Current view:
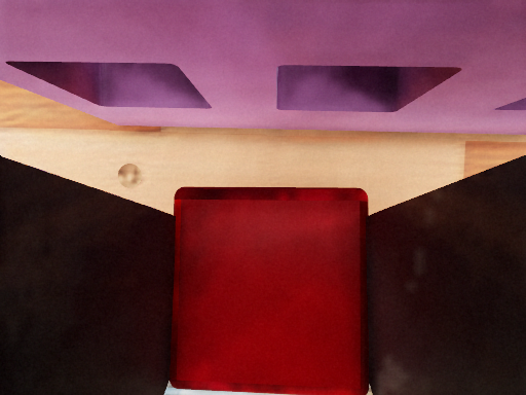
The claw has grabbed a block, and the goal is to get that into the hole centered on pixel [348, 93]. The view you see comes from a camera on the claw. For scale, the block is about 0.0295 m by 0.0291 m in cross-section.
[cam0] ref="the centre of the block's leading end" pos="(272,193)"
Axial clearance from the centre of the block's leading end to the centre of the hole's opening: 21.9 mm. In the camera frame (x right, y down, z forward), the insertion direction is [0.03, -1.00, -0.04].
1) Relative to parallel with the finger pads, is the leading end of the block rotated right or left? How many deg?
0 deg

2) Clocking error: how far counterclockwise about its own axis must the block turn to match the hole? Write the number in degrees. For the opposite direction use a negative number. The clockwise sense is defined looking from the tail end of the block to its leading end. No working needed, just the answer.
-1

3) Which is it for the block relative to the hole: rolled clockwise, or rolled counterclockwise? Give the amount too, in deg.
Counterclockwise, 1 deg

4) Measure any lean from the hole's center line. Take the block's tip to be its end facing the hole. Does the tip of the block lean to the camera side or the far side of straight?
It leans to the far side, by 5°.

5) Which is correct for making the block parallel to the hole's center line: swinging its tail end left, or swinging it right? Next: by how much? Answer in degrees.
Left, 2 deg

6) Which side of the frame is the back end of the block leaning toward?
Right

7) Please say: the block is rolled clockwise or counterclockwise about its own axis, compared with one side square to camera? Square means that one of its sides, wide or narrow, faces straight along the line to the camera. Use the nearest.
Counterclockwise

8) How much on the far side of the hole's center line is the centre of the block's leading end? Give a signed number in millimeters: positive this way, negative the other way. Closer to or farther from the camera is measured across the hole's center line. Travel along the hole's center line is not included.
-11.2

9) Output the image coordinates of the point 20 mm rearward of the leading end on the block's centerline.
(271,299)

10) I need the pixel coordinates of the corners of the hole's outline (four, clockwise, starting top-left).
(276,64), (466,67), (394,112), (276,110)

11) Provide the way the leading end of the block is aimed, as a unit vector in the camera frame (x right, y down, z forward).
[0.01, -1.00, 0.06]

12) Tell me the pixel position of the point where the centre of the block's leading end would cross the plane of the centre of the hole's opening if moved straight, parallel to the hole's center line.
(276,77)

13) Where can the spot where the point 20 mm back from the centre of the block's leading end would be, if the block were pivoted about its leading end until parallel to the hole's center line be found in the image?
(269,296)
